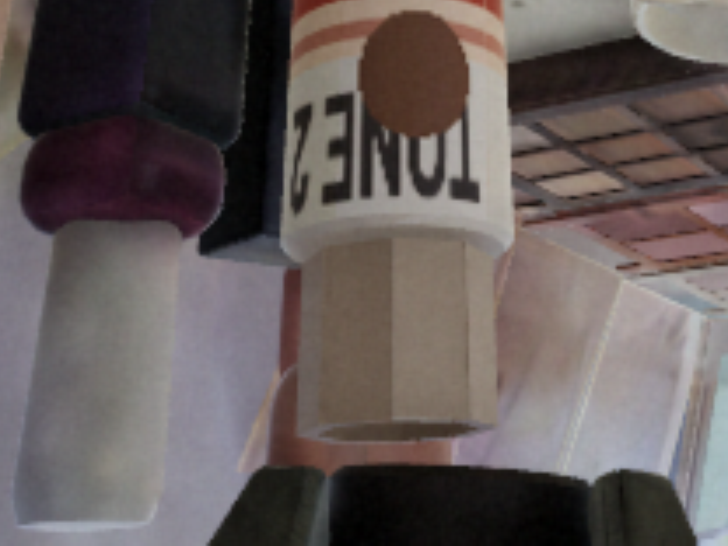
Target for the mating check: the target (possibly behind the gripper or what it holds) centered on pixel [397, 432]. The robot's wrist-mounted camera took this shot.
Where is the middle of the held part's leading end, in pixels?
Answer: (463, 476)

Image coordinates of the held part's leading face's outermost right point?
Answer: (597, 483)

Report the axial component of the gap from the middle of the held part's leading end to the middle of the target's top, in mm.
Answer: 3.2 mm

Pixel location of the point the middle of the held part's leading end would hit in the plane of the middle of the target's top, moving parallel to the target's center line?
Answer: (461, 426)

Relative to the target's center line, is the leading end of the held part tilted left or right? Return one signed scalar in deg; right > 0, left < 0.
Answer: +5

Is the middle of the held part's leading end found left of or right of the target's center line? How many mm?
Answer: Right, 4.8 mm

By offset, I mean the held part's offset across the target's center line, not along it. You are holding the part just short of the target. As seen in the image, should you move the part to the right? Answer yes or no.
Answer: No

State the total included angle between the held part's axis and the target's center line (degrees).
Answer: 5°
